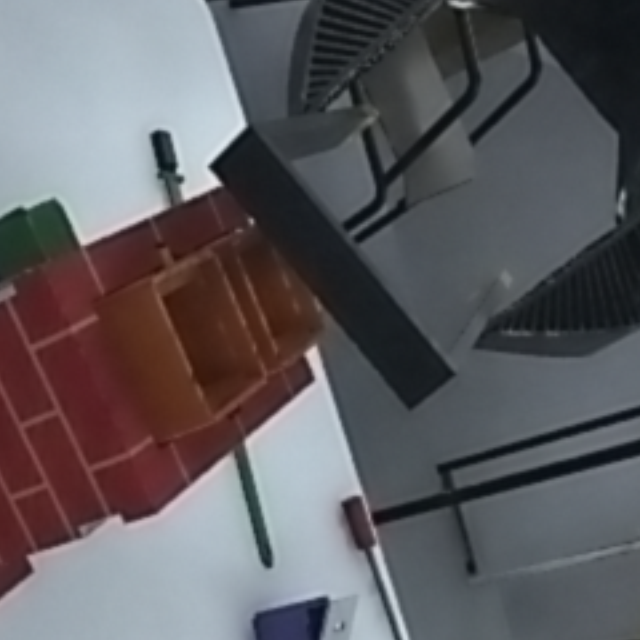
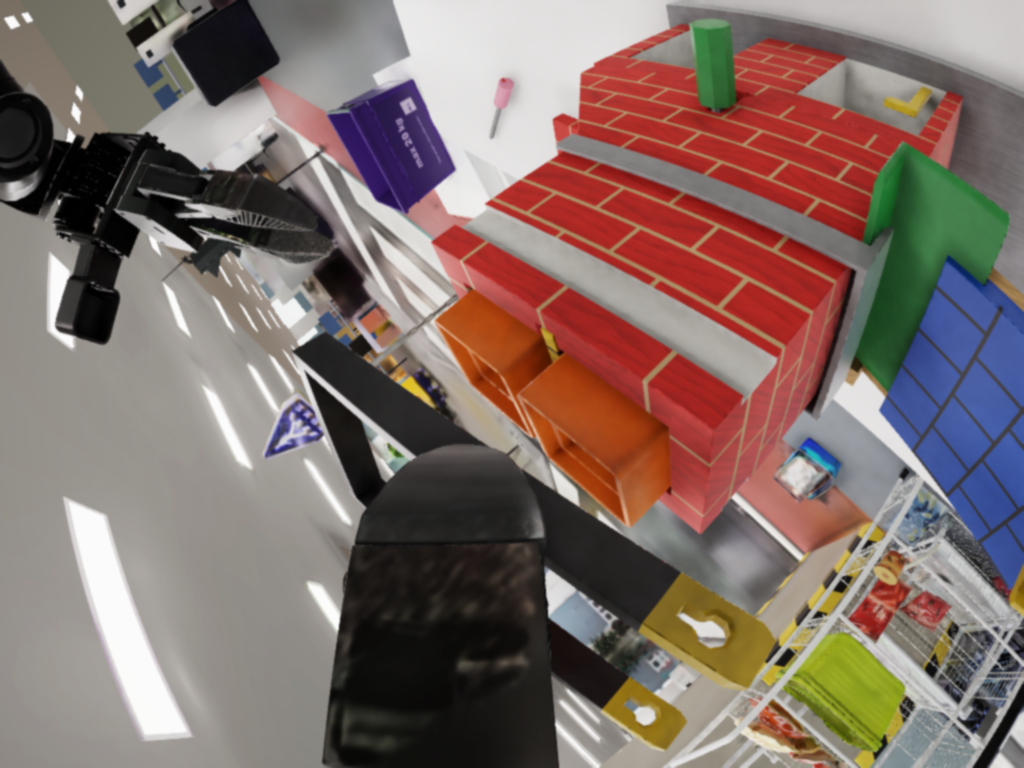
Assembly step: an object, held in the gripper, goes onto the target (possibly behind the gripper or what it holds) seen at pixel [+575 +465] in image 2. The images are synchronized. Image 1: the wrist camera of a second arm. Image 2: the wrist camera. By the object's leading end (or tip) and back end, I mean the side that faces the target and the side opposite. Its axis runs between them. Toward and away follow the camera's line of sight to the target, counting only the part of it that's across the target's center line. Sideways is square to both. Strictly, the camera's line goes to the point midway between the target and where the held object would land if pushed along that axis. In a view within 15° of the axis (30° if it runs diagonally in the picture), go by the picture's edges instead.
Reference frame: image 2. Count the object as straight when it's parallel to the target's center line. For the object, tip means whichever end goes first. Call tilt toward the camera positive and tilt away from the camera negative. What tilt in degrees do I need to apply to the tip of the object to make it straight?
+21°
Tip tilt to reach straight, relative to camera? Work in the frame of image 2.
21° toward the camera.
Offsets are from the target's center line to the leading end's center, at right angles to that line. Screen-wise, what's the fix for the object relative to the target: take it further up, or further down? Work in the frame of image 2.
Take it further down on the screen.
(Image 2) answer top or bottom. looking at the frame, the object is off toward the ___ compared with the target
top
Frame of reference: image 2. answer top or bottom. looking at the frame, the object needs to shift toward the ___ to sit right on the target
bottom
